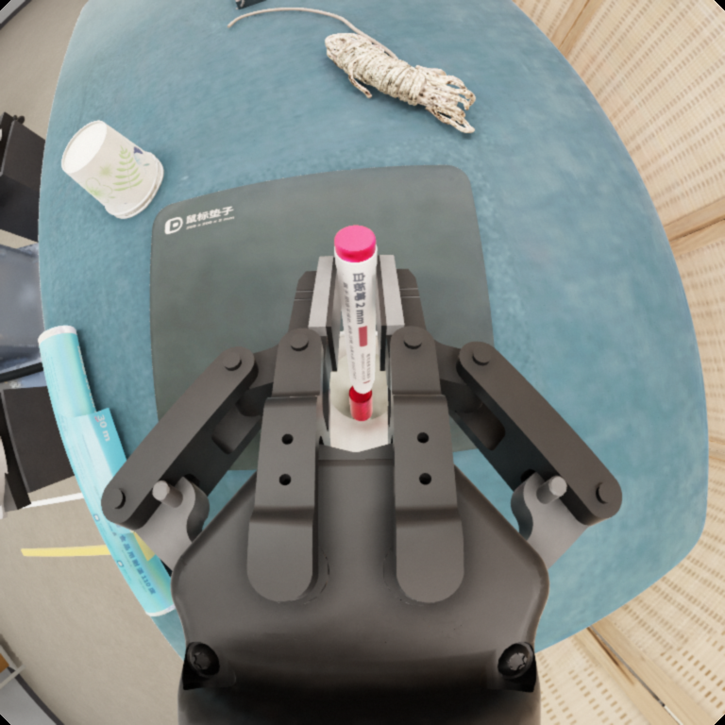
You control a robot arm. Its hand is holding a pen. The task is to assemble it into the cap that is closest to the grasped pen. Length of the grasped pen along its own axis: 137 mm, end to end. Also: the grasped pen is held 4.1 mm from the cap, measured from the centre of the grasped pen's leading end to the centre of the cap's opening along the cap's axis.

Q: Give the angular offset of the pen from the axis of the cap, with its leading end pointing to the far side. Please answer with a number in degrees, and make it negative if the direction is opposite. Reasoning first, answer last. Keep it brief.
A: Leading end at (363, 391)
50 mm back along its center line: (361, 358)
If it were straight, that would be at (361, 348)
The difference has a component of 9.8 px to the near side
At about 1.57 px/mm, that's 9.8 / 1.57 = 6.2 mm
Its rear end leans asin(6.2 / 50) = 7° that way, so its leading end points to the far side
Final answer: +7

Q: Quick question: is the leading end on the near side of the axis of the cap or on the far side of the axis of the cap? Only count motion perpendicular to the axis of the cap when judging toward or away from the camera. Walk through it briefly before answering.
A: Leading end at (363, 391), cap at (360, 392)
Gap along the axis ≈ 4.1 mm
Pushed straight in, it lands at (363, 394)
Its miss has a component of 2.2 px to the near side
Scale that way ≈ 1.33 px/mm
Offset = 2.2 / 1.33 = 1.7 mm
Final answer: Near side
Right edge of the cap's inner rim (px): (370, 392)
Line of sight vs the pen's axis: 21°
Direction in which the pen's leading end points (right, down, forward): [0.02, 0.43, 0.90]
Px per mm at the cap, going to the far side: 1.3
